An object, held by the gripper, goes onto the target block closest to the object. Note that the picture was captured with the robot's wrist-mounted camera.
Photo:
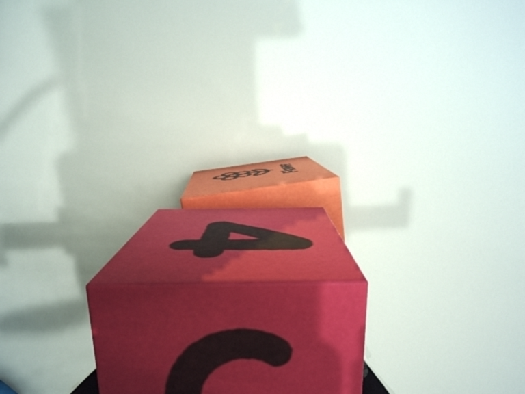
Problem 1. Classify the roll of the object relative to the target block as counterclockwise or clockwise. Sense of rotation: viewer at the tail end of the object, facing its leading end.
Clockwise
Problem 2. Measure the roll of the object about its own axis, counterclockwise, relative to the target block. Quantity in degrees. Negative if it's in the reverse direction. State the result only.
-6
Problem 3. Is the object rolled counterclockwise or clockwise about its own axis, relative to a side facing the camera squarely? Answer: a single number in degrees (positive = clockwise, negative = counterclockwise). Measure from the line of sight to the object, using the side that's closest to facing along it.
-6
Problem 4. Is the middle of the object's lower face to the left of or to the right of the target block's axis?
Left
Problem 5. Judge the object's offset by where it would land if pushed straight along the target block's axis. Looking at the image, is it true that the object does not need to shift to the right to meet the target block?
No
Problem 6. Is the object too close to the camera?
No.
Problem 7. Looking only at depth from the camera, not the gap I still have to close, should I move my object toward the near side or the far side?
Toward the near side.
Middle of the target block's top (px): (270, 261)
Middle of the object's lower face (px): (242, 283)
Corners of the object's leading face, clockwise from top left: (157, 208), (324, 206), (320, 352), (168, 354)
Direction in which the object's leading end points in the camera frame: [-0.01, -0.24, 0.97]
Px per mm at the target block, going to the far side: 2.9
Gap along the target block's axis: 3.9 mm
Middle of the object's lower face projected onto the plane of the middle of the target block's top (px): (242, 278)
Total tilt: 5°
